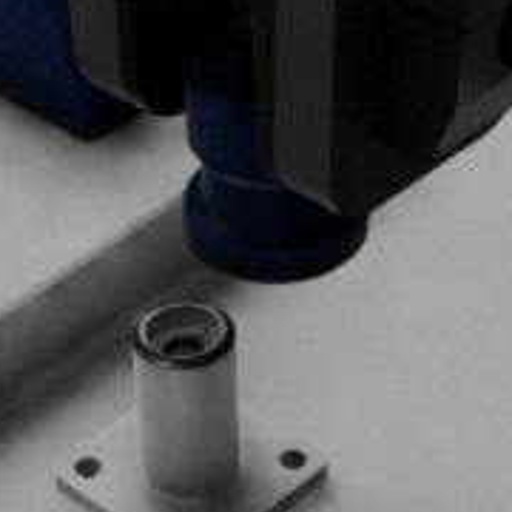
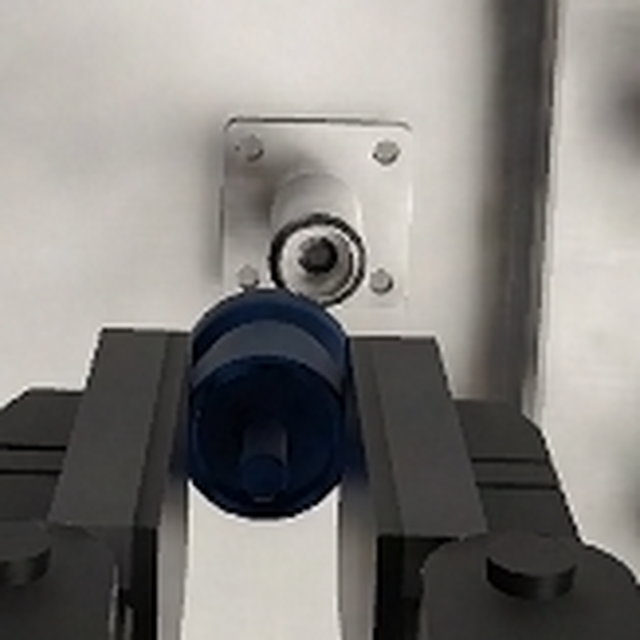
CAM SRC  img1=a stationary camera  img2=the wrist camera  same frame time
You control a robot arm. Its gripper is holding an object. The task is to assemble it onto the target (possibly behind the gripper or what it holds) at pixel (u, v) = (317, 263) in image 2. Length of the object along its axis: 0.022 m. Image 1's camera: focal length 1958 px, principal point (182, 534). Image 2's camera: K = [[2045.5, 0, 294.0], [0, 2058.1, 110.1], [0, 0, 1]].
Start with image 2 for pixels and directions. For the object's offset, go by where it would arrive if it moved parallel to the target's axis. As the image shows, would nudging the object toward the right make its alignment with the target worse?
No

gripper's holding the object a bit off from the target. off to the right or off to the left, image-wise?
to the left

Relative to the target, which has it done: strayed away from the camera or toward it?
away

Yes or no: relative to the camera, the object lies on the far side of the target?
Yes
